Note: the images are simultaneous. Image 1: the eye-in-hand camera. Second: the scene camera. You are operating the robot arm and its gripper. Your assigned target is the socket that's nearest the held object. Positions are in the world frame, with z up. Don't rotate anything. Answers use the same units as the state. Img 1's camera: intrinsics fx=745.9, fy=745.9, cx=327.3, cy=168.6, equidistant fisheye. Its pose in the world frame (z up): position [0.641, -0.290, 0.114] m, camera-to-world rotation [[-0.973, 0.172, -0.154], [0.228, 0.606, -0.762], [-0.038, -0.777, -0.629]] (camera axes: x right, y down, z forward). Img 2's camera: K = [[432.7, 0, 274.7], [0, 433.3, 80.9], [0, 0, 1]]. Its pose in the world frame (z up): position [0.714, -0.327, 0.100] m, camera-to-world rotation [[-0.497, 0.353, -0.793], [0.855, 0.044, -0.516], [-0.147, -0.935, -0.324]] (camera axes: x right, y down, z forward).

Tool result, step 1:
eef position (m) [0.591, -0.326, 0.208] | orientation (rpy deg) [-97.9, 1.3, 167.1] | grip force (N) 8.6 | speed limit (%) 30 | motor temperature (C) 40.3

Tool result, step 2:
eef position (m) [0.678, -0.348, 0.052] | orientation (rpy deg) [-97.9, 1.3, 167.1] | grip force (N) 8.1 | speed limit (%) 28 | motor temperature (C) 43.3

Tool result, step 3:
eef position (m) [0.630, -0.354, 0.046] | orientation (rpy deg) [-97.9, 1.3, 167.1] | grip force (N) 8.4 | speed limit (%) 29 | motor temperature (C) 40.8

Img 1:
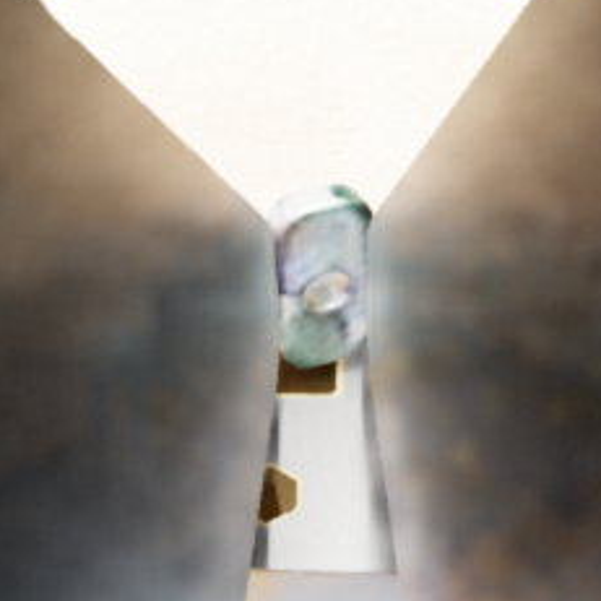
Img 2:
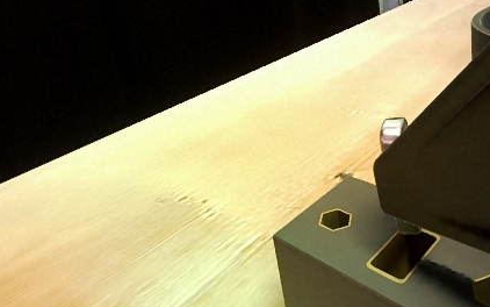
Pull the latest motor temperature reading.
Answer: 40.8 C

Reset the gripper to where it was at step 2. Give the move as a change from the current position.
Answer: [0.048, 0.006, 0.006]

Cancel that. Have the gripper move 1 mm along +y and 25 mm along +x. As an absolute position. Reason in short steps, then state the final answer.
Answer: Now at [0.630, -0.354, 0.046]
Move by [0.025, 0.001, 0.000]
x: 0.630 + 0.025 = 0.655
y: -0.354 + 0.001 = -0.353
z: 0.046 + 0.000 = 0.046
Answer: [0.655, -0.353, 0.046]
